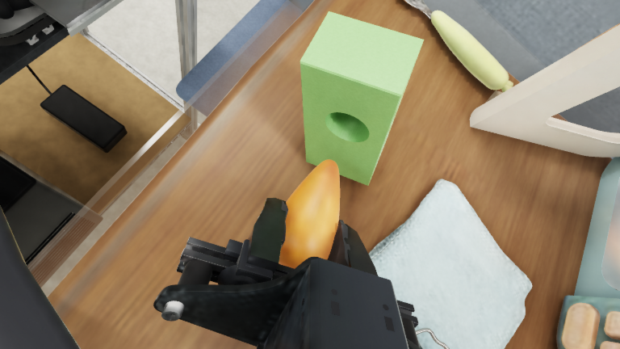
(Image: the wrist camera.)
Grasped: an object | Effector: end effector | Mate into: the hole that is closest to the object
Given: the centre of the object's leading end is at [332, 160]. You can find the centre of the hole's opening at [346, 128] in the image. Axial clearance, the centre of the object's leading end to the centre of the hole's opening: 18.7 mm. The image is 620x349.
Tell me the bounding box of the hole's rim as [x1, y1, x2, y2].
[325, 112, 369, 142]

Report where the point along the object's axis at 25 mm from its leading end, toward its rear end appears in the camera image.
[314, 204]

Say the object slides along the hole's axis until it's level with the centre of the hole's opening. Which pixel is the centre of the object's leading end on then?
[345, 131]

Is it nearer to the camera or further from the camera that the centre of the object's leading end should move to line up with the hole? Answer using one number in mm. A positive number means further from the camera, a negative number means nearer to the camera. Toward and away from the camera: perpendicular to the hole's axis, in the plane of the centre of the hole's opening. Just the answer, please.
-4.1

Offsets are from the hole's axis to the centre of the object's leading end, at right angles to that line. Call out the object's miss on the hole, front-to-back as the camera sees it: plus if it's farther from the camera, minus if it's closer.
+4.1 mm

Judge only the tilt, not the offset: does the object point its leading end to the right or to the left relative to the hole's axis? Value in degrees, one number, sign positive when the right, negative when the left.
-4

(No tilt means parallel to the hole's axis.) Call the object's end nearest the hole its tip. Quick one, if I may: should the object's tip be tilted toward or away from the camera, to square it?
Away

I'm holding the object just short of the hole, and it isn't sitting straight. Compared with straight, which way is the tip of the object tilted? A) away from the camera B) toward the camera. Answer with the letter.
B
